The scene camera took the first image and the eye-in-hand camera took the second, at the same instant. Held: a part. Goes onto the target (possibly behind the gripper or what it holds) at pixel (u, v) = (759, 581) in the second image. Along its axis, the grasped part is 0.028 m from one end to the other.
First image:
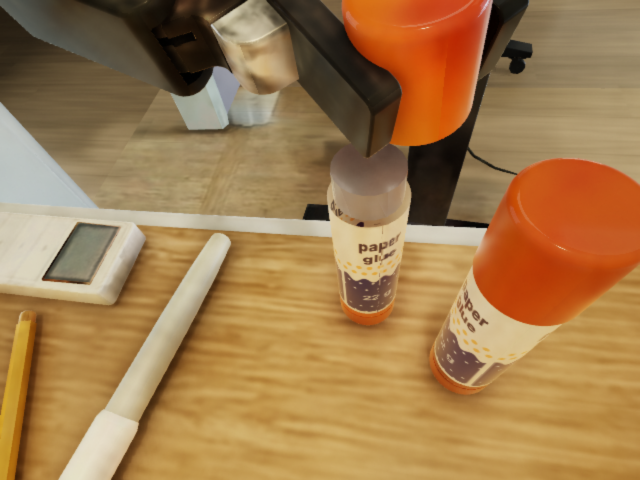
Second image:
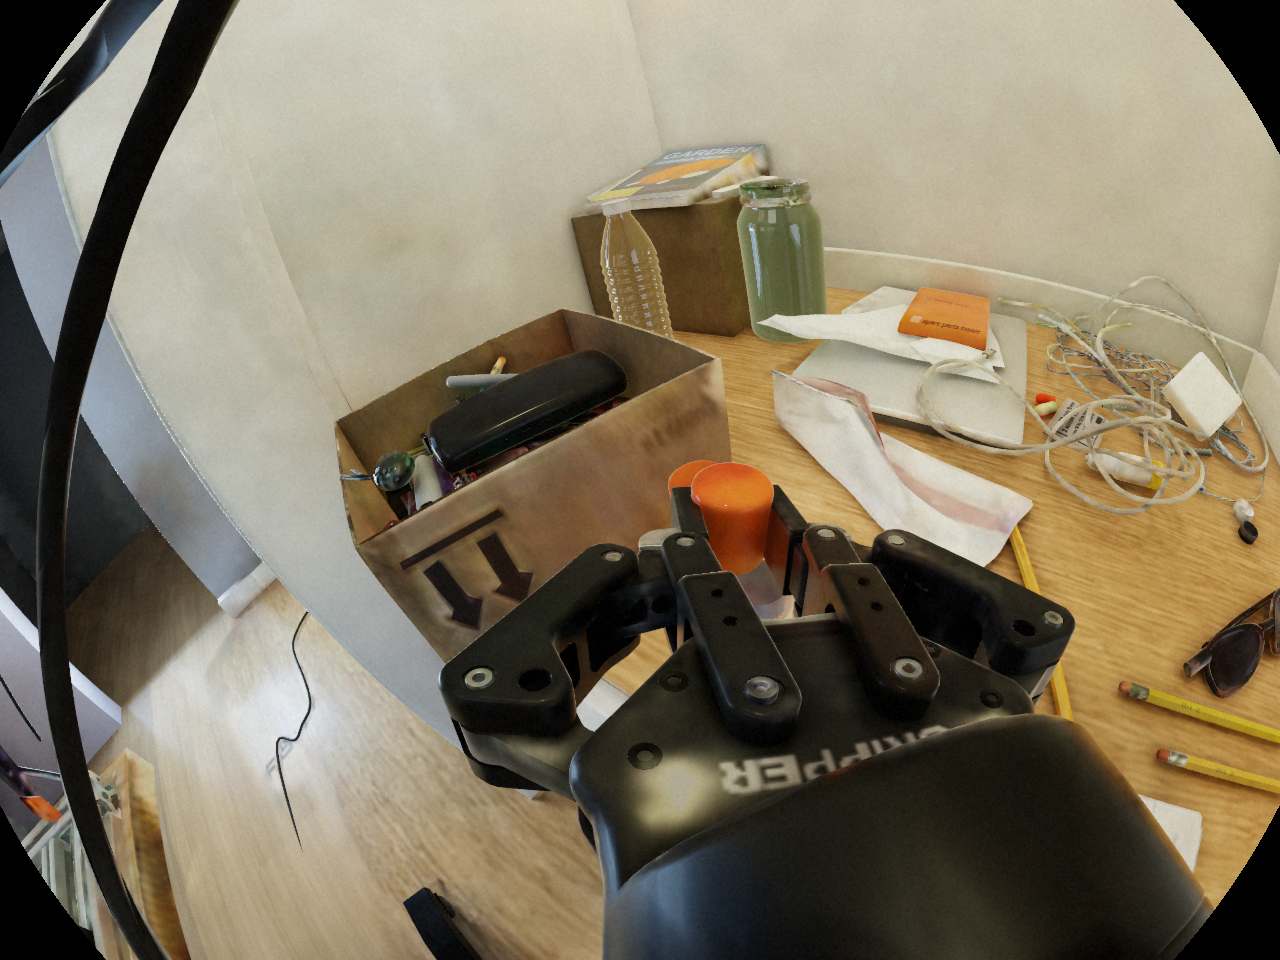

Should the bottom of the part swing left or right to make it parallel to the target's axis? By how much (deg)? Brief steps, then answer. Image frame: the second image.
Bottom at (726, 549)
20 mm back along its center line: (731, 503)
If it were straight, that would be at (720, 506)
The difference has a component of 11.1 px right
At about 3.12 px/mm, that's 11.1 / 3.12 = 3.6 mm
Its back end leans asin(3.6 / 20) = 10° that way, so its bottom points left
Answer: 10 degrees right
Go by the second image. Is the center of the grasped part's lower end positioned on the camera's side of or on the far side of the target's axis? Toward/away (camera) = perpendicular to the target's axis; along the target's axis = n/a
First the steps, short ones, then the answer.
The second image: bottom at (726, 549), target at (759, 581)
The first image: bottom at (413, 102), target at (368, 165)
Let g be the gap along the axis, d the offset away from the second image's camera, and s the offset to the right in the second image
s ≈ -10.8 mm
In the second image it looks 11.9 mm out along the axis: 0.62 g + 0.78 d + 0.04 s = 11.9
In the first image it looks 14.8 mm out along the axis: 0.7 g - 0.61 d - 0.37 s = 14.8
Solving: g = 17.3 mm, d = 2.1 mm
Answer: far side
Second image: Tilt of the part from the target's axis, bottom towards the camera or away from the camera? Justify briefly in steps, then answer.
Bottom at (726, 549)
20 mm back along its center line: (731, 503)
If it were straight, that would be at (720, 506)
The difference has a component of 3.5 px away from the camera
At about 2.11 px/mm, that's 3.5 / 2.11 = 1.7 mm
Its back end leans asin(1.7 / 20) = 5° that way, so its bottom points towards the camera
Answer: towards
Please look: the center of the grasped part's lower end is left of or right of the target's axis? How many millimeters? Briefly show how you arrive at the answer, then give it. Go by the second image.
Bottom at (726, 549), target at (759, 581)
Gap along the axis ≈ 17.2 mm
Pushed straight on, it lands at (730, 580)
Its miss has a component of 29.3 px left
Scale that way ≈ 2.71 px/mm
Offset = 29.3 / 2.71 = 10.8 mm
Answer: 10.8 mm left
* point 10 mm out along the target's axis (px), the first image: (368, 137)
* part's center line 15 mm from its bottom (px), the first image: (413, 47)
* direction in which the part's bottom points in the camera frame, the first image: [0.22, 0.41, 0.89]
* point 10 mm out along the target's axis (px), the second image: (758, 564)
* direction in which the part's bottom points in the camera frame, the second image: [0.02, 0.82, 0.57]
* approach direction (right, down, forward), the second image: [0.21, 0.77, 0.61]
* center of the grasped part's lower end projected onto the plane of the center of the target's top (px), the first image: (406, 155)
